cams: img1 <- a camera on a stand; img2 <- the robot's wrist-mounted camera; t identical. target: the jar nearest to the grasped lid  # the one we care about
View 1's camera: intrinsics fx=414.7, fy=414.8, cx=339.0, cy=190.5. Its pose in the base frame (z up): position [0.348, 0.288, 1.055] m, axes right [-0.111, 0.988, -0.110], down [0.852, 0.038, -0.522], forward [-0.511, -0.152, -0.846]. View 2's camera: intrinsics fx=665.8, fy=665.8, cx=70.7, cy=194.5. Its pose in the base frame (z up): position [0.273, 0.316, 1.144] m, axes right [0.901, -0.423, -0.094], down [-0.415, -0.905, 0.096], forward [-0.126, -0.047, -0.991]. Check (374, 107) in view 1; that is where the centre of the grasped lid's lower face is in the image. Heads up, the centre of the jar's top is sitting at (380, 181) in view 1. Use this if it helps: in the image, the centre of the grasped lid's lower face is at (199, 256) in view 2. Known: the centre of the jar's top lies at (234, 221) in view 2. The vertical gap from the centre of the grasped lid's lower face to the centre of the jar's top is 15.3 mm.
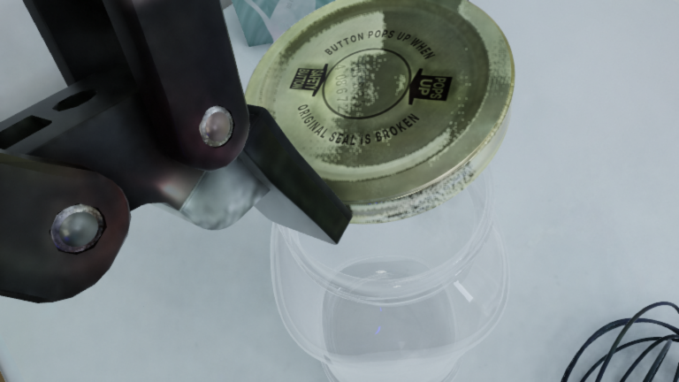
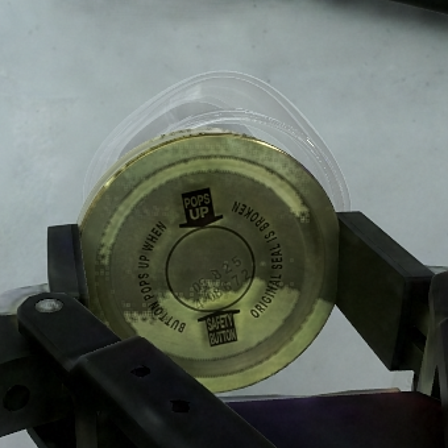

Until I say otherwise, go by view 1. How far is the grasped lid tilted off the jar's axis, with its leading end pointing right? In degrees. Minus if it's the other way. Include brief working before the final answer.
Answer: Leading end at (374, 107)
10 mm back along its center line: (366, 81)
If it were straight, that would be at (373, 78)
The difference has a component of 6.6 px left
At about 4.21 px/mm, that's 6.6 / 4.21 = 1.6 mm
Its rear end leans asin(1.6 / 10) = 9° that way, so its leading end points right
Final answer: 9

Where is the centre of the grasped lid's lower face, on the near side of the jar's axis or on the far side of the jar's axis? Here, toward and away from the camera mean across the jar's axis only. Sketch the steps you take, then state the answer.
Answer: Leading end at (374, 107), jar at (380, 181)
Gap along the axis ≈ 15.3 mm
Pushed straight on, it lands at (376, 144)
Its miss has a component of 37.3 px to the far side
Scale that way ≈ 2.9 px/mm
Offset = 37.3 / 2.9 = 12.9 mm
Final answer: far side

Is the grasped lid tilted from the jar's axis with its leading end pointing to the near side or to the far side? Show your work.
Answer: If it were straight, the grasped lid would be seen about 43° from end-on
It's seen about 40° from end-on
Its rear end leans 43 - 40 = 3° to the near side, so its leading end points to the far side
Final answer: far side

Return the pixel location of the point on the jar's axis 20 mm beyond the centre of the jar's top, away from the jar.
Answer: (378, 135)

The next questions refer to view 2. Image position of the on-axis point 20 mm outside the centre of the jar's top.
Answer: (246, 232)

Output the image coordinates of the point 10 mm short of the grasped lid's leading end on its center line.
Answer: (208, 268)

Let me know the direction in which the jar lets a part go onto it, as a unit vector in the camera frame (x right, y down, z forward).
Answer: [0.09, -0.10, 0.99]

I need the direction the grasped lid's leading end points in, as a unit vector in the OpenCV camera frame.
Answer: [-0.04, -0.20, 0.98]

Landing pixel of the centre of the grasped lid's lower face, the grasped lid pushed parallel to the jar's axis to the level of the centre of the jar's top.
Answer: (194, 246)

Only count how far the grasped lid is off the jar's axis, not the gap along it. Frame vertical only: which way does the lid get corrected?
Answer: Toward the top

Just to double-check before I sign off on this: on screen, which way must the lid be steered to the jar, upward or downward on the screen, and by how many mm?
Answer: Upward, 7.0 mm

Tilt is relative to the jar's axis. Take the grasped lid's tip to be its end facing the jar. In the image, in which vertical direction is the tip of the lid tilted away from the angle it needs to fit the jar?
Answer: Up

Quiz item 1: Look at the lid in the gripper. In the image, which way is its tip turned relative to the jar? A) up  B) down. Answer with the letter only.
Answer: A
